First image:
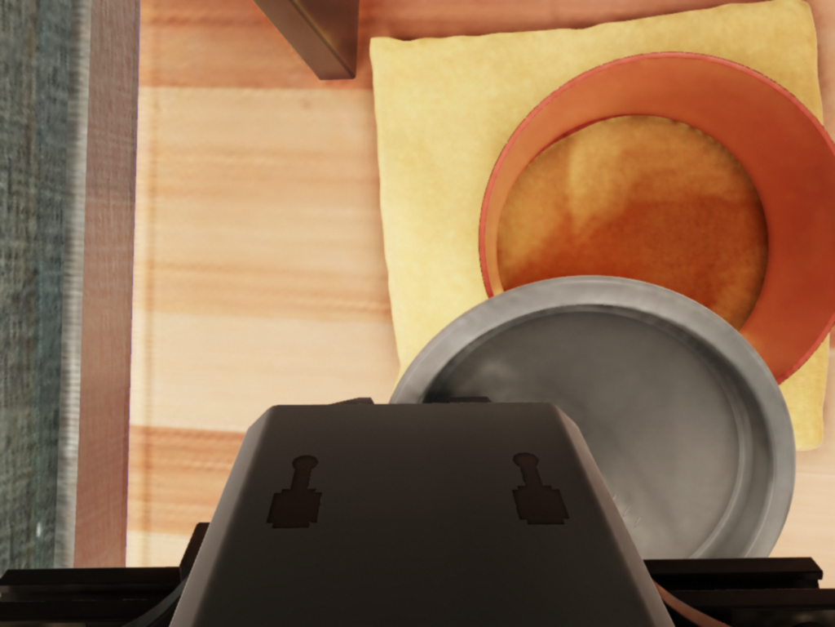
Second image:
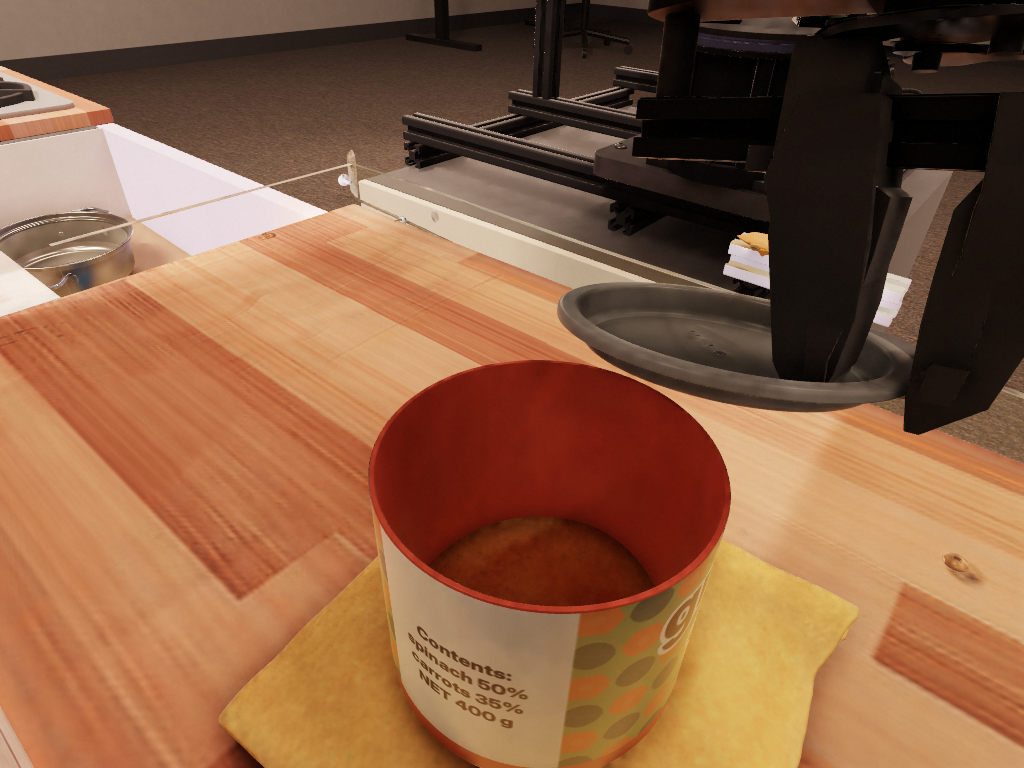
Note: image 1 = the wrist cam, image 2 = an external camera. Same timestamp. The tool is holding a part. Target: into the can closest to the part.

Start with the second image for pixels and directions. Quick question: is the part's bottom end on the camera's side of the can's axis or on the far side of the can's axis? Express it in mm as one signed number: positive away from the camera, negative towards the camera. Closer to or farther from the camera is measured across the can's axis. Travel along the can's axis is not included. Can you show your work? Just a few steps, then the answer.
Leading end at (718, 357), can at (548, 457)
Gap along the axis ≈ 8.9 mm
Pushed straight in, it lands at (709, 393)
Its miss has a component of 92.4 px away from the camera
Scale that way ≈ 3.21 px/mm
Offset = 92.4 / 3.21 = 28.8 mm
Answer: +28.8
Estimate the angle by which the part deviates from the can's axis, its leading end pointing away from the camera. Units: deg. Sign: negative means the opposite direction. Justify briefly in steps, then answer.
If it were straight, the part would be seen about 59° from end-on
It's seen about 74° from end-on
Its tail end leans 74 - 59 = 15° away from the camera, so its leading end points towards the camera
Answer: -15
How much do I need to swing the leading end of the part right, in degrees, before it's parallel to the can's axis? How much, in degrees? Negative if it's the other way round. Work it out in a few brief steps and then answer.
Leading end at (718, 357)
10 mm back along its center line: (731, 308)
If it were straight, that would be at (730, 313)
The difference has a component of 1.2 px right
At about 5.47 px/mm, that's 1.2 / 5.47 = 0.2 mm
Its tail end leans asin(0.2 / 10) = 1° that way, so its leading end points left
Answer: +1
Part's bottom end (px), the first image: (577, 461)
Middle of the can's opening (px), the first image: (662, 238)
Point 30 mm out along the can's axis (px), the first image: (695, 229)
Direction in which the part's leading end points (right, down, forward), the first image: [0.06, -0.29, 0.96]
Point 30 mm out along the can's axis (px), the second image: (560, 311)
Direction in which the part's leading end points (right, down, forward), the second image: [-0.11, 0.92, 0.37]
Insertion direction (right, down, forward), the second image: [-0.03, 0.81, 0.59]
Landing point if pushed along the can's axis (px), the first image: (574, 450)
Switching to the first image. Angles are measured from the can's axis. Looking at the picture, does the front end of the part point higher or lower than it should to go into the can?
higher
